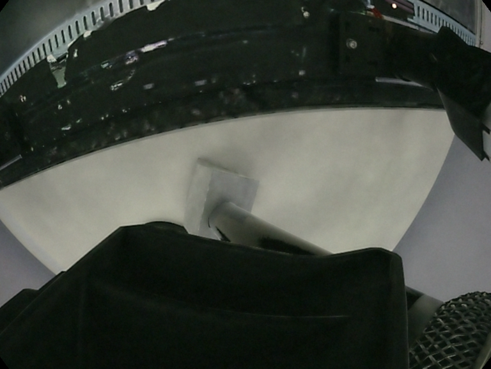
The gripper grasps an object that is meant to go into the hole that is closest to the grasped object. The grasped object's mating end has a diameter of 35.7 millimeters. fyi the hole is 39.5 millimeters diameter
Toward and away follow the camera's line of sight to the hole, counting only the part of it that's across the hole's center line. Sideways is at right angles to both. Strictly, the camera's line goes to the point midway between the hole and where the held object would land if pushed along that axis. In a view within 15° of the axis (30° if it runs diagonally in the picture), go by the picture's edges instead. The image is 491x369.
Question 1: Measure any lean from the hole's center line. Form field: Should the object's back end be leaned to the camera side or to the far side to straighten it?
The back end should be leaned 15° to the far side.

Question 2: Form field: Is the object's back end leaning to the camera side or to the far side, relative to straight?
The back end leans 15° to the camera side.

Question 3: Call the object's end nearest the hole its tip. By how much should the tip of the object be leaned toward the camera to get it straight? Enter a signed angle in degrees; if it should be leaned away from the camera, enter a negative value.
15°

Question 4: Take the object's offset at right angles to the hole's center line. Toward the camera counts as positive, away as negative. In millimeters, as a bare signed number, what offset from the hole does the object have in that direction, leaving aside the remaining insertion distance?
4.1
